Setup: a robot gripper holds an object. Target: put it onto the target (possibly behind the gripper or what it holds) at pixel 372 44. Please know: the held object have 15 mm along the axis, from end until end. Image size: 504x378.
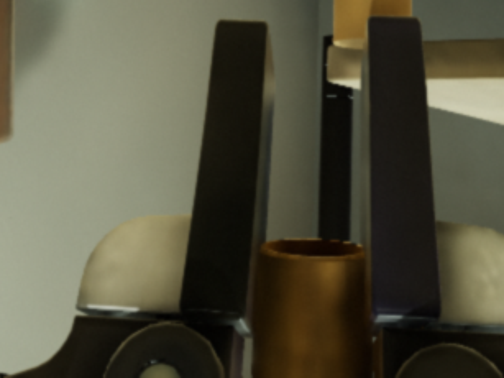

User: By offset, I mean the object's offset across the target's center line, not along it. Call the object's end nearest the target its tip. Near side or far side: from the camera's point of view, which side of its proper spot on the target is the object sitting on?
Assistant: Near side

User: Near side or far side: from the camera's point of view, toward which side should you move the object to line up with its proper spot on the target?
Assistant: Far side

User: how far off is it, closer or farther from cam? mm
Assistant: closer, 5.2 mm

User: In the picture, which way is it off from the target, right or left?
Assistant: left

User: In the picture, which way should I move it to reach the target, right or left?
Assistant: right
